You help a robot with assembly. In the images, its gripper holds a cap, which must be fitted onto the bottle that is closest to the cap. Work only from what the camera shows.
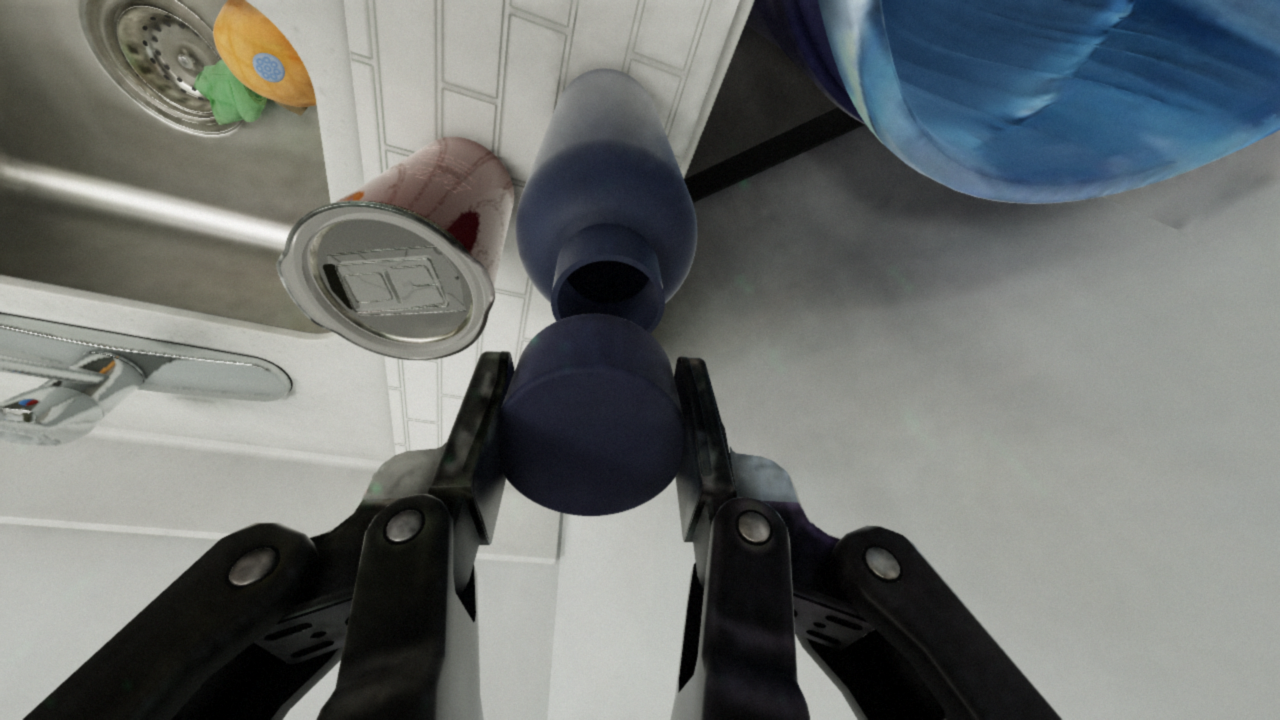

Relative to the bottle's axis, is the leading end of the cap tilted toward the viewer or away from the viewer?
away

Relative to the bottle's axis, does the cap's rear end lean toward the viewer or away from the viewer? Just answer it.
toward

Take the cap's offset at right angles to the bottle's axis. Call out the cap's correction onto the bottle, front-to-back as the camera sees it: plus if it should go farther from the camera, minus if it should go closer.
-4.7 mm

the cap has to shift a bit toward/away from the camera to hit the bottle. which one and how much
toward, 4.7 mm
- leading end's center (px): (595, 383)
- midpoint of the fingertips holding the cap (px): (595, 376)
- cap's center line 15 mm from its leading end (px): (593, 416)
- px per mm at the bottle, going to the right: 3.1
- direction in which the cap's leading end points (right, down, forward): [-0.06, -0.49, 0.87]
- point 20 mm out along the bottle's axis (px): (609, 346)
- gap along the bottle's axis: 30.4 mm
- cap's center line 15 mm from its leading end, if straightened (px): (594, 426)
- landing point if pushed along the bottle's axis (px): (597, 317)
